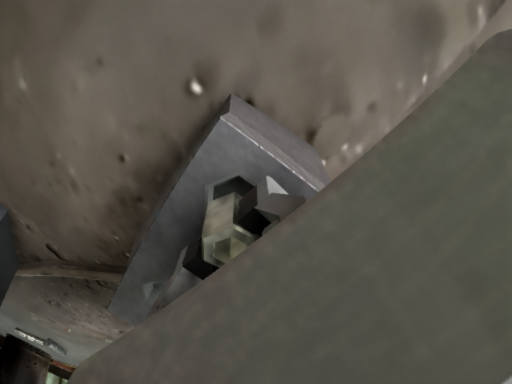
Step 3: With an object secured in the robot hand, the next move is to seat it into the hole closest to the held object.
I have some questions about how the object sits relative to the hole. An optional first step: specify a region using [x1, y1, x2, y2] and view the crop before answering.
[170, 160, 290, 280]
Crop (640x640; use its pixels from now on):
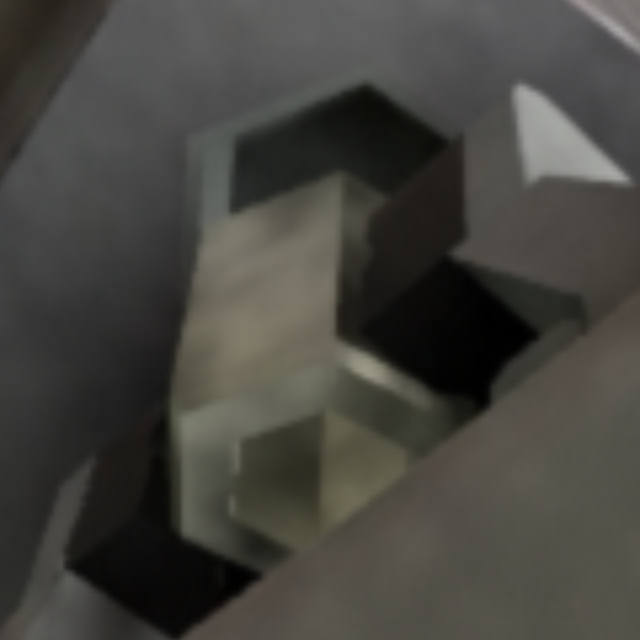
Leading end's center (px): (332, 300)
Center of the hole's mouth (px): (348, 249)
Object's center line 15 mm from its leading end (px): (326, 421)
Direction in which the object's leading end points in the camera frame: [-0.05, -0.49, 0.87]
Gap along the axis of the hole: 2.9 mm
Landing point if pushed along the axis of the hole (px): (336, 284)
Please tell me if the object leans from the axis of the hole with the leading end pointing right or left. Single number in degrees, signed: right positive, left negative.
-7
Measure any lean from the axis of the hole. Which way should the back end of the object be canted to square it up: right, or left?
It should be canted left.
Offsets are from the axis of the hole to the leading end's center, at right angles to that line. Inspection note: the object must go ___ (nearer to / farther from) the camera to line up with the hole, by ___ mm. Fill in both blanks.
Nearer to, 3.3 mm
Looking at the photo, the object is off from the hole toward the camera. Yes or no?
No
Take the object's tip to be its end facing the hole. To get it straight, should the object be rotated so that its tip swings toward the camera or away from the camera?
Away from the camera
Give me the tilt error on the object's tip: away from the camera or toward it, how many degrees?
Toward the camera, 6°
